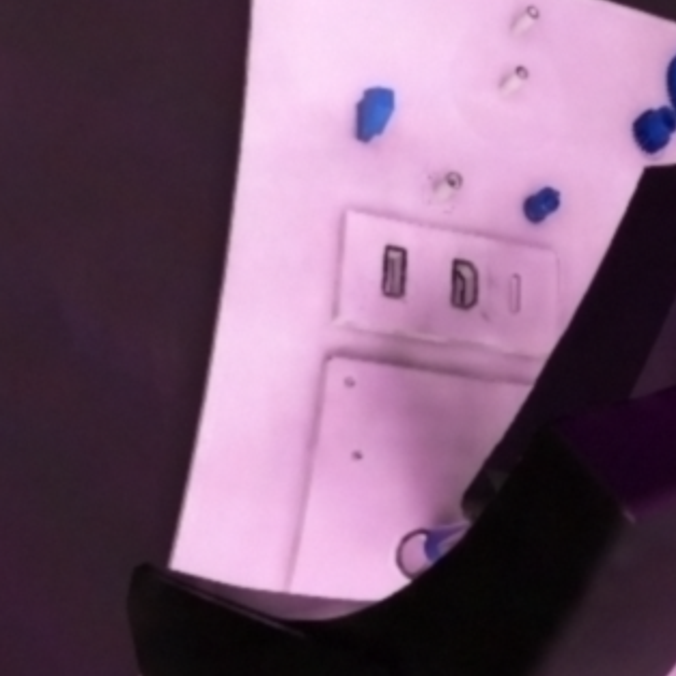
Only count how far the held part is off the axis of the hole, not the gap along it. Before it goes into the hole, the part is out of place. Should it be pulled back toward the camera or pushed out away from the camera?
Pulled back
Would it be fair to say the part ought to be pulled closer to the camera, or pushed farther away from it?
pulled
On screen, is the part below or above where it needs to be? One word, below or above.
above
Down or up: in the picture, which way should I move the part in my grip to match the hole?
down
